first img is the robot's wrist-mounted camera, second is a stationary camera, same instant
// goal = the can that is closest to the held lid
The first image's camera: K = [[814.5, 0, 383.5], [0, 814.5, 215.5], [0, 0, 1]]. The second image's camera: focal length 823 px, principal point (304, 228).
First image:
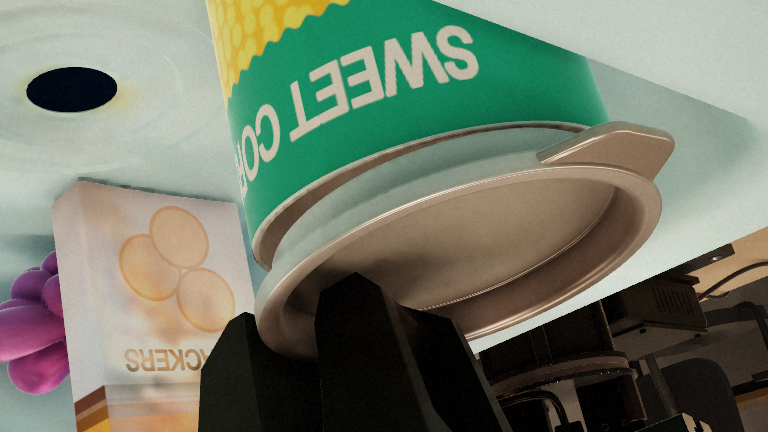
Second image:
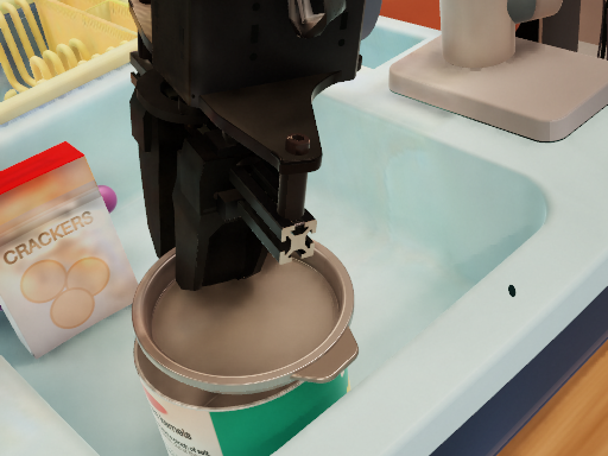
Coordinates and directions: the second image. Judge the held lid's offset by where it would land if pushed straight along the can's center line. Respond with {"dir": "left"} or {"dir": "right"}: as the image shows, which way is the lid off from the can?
{"dir": "right"}
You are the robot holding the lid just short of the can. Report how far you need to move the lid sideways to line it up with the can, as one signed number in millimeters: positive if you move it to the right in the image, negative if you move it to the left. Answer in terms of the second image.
-3.4 mm
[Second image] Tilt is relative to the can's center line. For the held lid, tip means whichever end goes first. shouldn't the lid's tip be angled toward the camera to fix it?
yes
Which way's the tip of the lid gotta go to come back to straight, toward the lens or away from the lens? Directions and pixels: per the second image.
Toward
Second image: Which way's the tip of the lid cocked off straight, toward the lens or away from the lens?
Away
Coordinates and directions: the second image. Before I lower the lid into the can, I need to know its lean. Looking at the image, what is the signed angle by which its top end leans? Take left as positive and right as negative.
-5°
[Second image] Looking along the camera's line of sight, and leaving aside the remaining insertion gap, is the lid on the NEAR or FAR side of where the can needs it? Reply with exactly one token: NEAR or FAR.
NEAR
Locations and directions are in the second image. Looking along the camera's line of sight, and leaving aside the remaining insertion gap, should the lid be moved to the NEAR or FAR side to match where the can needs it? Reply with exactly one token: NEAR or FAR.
FAR
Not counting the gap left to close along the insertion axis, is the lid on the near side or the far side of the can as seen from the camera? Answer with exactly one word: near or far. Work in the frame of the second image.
near
